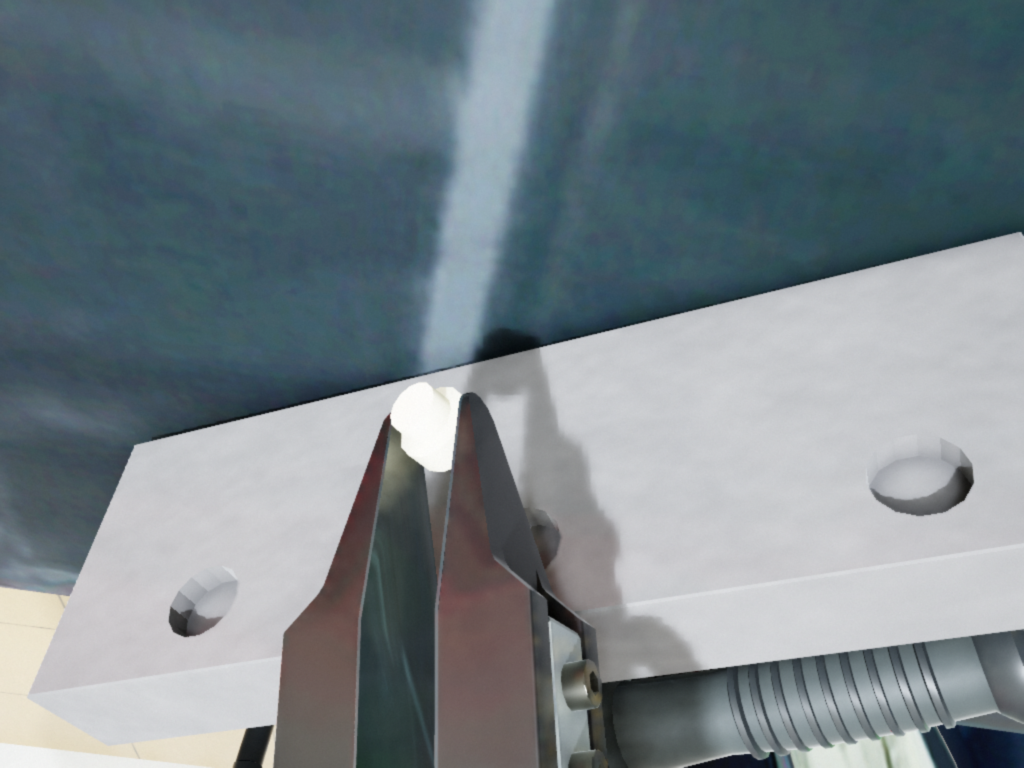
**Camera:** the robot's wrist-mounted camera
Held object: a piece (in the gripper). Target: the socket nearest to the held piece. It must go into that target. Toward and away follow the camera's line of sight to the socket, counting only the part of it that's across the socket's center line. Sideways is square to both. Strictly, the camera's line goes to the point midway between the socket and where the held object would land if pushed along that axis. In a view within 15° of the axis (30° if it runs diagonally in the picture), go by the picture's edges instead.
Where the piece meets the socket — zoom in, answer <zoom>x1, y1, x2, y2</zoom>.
<zoom>270, 240, 680, 650</zoom>
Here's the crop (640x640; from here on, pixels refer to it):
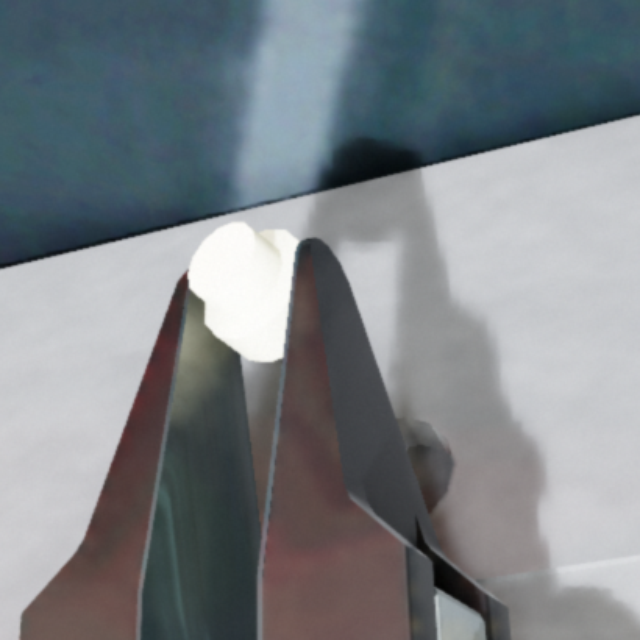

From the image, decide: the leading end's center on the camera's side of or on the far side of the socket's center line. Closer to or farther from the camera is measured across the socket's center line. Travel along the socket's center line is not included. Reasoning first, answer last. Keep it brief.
Leading end at [287, 310], socket at [388, 475]
Gap along the axis ≈ 35.2 mm
Pushed straight in, it lands at [409, 501]
Its miss has a component of 33.6 px towards the camera
Scale that way ≈ 6.92 px/mm
Offset = 33.6 / 6.92 = 4.9 mm
Answer: Camera's side

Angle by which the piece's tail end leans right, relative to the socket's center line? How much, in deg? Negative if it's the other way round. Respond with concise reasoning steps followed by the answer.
Leading end at [287, 310]
10 mm back along its center line: [221, 258]
If it were straight, that would be at [244, 243]
The difference has a component of 27.7 px left
At about 10.93 px/mm, that's 27.7 / 10.93 = 2.5 mm
Its tail end leans asin(2.5 / 10) = 14° that way, so its leading end points right
Answer: -14

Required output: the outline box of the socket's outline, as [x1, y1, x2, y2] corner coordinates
[324, 417, 454, 536]

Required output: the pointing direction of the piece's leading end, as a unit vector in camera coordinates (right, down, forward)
[0.57, 0.52, 0.64]
